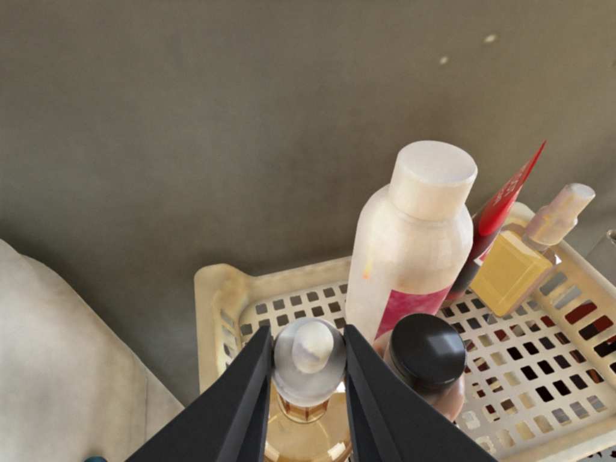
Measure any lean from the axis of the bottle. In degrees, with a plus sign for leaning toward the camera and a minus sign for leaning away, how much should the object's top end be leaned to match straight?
-11°
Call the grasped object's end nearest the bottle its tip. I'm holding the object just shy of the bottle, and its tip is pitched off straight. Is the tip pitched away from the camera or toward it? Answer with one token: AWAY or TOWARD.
AWAY
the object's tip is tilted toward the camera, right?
no
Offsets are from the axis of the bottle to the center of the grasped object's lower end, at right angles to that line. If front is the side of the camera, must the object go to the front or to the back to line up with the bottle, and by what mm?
To the front, 3 mm.
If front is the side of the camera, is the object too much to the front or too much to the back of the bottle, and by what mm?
Too much to the back, 3 mm.
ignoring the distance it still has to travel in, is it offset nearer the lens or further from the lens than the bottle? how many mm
further from the lens, 3 mm
